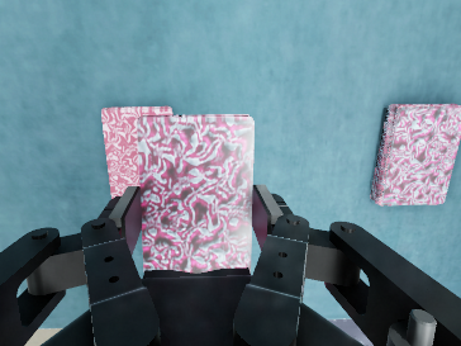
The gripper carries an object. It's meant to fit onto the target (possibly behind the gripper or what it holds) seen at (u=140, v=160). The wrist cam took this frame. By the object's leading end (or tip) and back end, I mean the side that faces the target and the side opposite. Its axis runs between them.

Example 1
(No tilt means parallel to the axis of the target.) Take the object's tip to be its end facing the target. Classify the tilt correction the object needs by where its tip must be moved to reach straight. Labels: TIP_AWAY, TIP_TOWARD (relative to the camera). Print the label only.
TIP_TOWARD

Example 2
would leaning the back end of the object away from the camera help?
yes

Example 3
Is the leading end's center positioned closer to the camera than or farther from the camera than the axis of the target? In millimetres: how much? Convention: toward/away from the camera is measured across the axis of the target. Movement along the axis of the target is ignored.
Closer, 30.0 mm

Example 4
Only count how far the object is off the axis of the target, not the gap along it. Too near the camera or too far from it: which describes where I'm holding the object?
Too near the camera.

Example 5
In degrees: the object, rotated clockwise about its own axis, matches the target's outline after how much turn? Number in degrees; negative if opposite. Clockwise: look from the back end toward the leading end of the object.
0

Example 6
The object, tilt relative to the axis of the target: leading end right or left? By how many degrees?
Right, 2°
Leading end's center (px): (196, 199)
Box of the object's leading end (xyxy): [137, 114, 252, 278]
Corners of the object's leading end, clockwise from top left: (137, 115), (252, 114), (249, 274), (145, 278)
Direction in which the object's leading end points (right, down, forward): [-0.04, -0.17, 0.99]

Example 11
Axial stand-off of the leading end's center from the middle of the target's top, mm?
Hard to tell at this size: roughly 85 to 112 mm. A closer look would help.
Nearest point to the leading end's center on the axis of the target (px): (105, 227)
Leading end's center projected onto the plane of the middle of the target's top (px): (197, 142)
